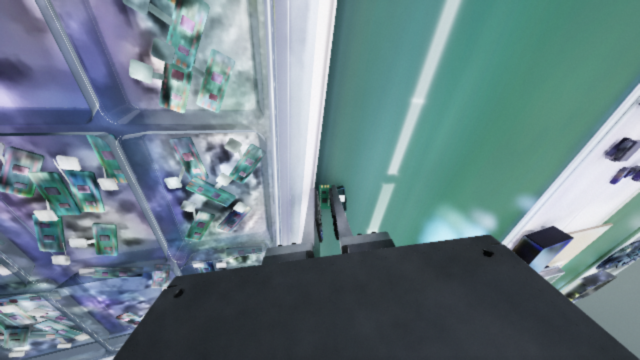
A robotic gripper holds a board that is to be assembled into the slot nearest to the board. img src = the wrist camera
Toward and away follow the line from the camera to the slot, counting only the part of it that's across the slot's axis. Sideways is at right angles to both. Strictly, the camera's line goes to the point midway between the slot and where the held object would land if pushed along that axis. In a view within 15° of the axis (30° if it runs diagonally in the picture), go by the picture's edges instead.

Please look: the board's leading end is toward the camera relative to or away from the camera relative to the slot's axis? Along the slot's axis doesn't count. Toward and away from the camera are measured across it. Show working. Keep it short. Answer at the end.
Leading end at (324, 196), slot at (338, 201)
Gap along the axis ≈ 9.1 mm
Pushed straight in, it lands at (321, 191)
Its miss has a component of 17.4 px toward the camera
Scale that way ≈ 0.74 px/mm
Offset = 17.4 / 0.74 = 23.5 mm
=> Toward

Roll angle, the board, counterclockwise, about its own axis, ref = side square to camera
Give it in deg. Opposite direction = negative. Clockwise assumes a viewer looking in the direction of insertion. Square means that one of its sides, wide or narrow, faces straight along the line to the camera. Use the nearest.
-6

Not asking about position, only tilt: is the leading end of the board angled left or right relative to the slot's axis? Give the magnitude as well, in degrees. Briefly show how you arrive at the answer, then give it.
Leading end at (324, 196)
10 mm back along its center line: (325, 204)
If it were straight, that would be at (328, 203)
The difference has a component of 2.5 px left
At about 1.13 px/mm, that's 2.5 / 1.13 = 2.2 mm
Its back end leans asin(2.2 / 10) = 13° that way, so its leading end points right
=> Right, 13 degrees

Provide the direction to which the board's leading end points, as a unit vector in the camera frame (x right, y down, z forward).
[-0.05, -0.58, 0.81]

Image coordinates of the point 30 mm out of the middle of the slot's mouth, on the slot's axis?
(350, 222)
